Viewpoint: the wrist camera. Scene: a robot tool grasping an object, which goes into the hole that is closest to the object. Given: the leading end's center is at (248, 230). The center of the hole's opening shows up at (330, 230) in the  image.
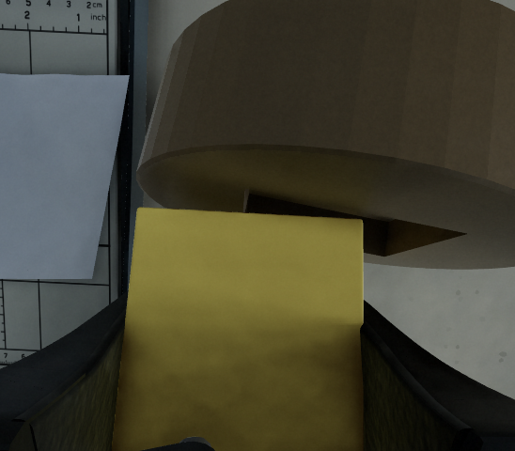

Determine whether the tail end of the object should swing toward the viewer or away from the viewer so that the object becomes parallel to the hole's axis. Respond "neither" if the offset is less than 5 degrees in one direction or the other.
neither
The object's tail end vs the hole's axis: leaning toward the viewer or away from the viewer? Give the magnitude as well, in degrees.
Away, 1 degree
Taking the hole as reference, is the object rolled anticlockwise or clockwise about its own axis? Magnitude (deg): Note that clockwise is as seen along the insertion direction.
0 degrees
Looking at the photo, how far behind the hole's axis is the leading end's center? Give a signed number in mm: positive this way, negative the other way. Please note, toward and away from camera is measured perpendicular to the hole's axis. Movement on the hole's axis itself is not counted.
-1.8
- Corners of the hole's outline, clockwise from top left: (244, 187), (468, 233), (384, 256), (241, 228)
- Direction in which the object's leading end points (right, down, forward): [0.04, -0.98, 0.18]
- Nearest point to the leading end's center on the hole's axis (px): (327, 245)
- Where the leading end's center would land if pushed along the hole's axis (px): (251, 214)
